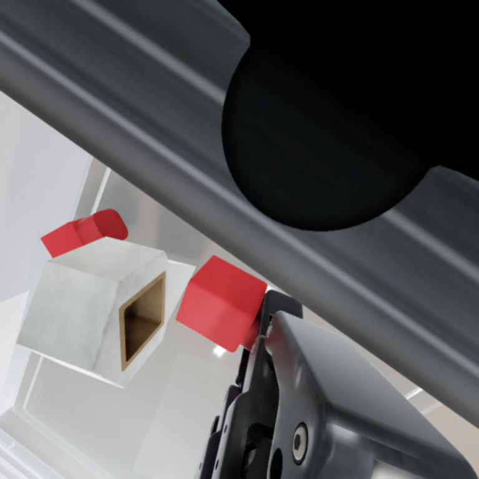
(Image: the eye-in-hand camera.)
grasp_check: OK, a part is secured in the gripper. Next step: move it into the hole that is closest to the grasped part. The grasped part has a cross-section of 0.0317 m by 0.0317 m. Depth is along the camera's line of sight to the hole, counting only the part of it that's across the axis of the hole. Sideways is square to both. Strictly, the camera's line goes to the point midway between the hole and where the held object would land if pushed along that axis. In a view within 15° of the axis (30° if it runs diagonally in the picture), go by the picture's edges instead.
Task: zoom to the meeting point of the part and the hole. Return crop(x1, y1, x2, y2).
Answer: crop(20, 120, 300, 400)
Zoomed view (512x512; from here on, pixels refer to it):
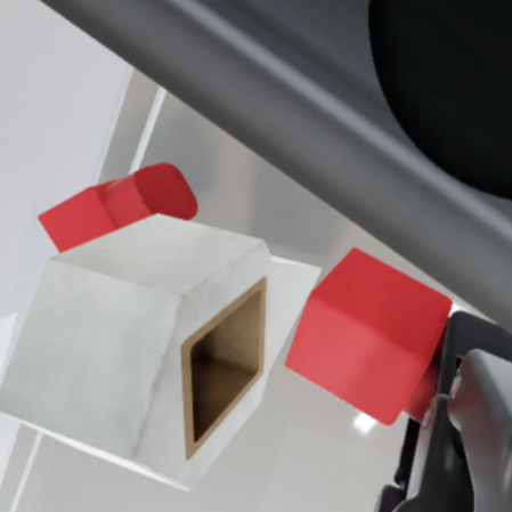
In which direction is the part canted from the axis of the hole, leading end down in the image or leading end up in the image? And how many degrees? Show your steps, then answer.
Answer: Leading end at (320, 304)
30 mm back along its center line: (402, 349)
If it were straight, that would be at (409, 328)
The difference has a component of 21.6 px down in the image
At about 3.28 px/mm, that's 21.6 / 3.28 = 6.6 mm
Its tail end leans asin(6.6 / 30) = 13° that way, so its leading end points up in the image
Answer: 13° up
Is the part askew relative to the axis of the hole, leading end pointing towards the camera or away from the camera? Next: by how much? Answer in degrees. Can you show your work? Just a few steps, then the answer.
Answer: If it were straight, the part would be seen about 71° from end-on
It's seen about 79° from end-on
Its tail end leans 79 - 71 = 8° away from the camera, so its leading end points towards the camera
Answer: 8° towards
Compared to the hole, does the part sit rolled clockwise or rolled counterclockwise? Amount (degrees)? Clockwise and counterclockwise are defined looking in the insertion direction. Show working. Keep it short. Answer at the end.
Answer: Across its leading end, its midline runs from (308, 337) to (334, 267)
Matched to the hole, that would run from (306, 339) to (336, 265)
So it's rolled about 5° counterclockwise
Answer: 5° counterclockwise
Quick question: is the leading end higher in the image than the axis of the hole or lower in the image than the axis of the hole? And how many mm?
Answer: 24.9 mm higher
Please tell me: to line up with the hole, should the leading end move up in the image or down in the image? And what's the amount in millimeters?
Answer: 24.9 mm down
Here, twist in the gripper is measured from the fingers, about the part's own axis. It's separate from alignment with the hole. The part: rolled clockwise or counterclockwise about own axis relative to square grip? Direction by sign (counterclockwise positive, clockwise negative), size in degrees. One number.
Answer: 0
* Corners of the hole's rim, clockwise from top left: (190, 347), (260, 288), (258, 371), (194, 445)
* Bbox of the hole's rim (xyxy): [190, 288, 260, 445]
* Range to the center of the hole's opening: 16.5 cm
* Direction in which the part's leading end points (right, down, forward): [-0.88, -0.46, 0.12]
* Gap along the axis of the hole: 23.9 mm
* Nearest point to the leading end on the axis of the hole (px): (297, 382)
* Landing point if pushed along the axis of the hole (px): (254, 286)
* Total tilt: 15°
